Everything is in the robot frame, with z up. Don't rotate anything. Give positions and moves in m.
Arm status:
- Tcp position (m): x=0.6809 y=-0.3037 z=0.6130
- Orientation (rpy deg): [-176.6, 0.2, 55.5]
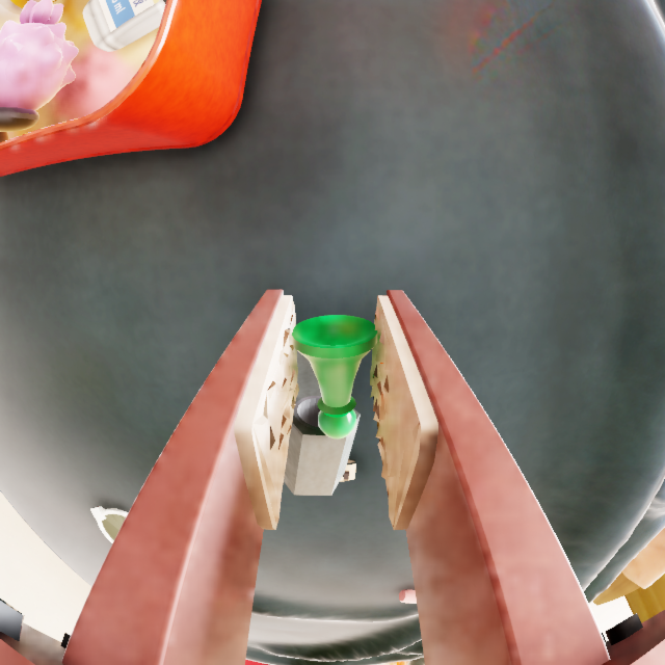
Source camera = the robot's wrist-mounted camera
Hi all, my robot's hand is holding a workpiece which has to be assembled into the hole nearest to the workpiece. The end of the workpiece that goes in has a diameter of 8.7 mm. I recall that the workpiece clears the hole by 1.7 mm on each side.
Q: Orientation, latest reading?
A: [-176.6, 0.2, 55.5]
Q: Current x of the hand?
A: 0.6809 m
